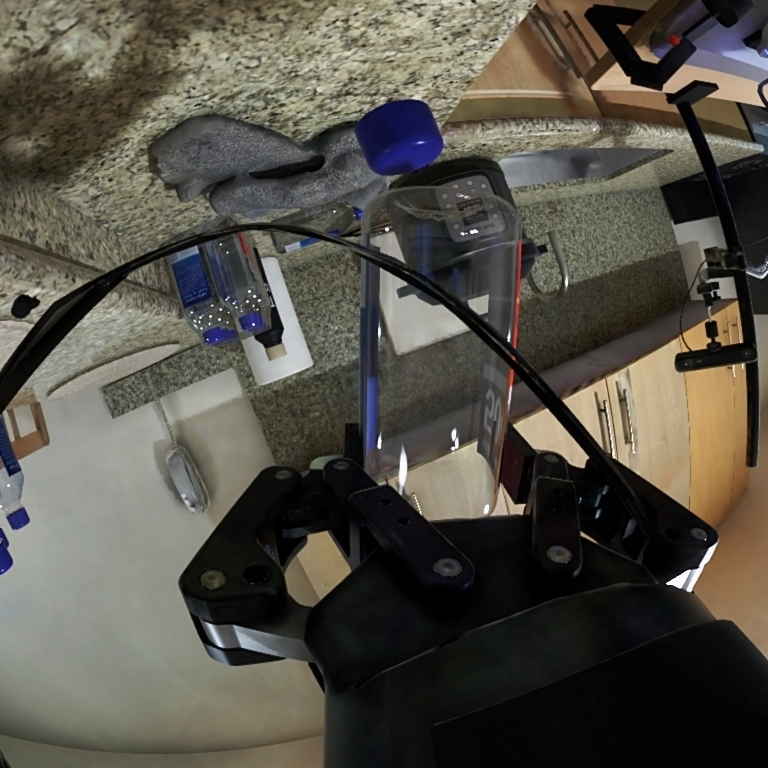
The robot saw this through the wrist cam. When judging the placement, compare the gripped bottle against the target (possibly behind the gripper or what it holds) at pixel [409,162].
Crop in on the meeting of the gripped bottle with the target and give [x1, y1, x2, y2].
[270, 80, 610, 420]
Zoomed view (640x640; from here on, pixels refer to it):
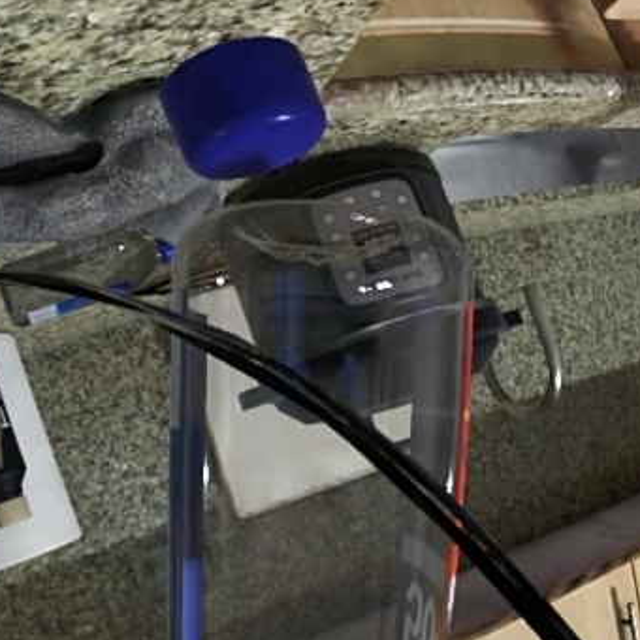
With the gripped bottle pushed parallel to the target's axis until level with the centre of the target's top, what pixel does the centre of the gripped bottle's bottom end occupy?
(296, 166)
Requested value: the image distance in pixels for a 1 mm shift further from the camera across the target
1.7
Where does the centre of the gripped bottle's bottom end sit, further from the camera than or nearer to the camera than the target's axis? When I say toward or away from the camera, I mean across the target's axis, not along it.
Further
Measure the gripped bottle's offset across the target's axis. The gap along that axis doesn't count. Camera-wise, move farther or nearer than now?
Nearer
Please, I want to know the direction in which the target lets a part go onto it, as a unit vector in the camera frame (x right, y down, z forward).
[-0.33, -0.93, -0.16]
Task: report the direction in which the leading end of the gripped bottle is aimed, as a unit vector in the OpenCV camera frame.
[0.02, -0.97, -0.24]
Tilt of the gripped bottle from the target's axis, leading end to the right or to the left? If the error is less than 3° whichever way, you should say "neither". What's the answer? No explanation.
Right
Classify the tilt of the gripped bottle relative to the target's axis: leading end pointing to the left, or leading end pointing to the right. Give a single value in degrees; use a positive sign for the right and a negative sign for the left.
21
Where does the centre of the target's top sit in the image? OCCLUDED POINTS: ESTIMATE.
(263, 154)
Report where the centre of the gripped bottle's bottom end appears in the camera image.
(320, 226)
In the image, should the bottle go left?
Yes
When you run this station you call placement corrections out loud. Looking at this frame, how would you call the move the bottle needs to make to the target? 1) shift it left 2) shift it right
1
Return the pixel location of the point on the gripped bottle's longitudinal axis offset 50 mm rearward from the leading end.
(314, 451)
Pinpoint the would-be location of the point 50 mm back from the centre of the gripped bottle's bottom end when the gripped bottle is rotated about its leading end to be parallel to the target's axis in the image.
(395, 441)
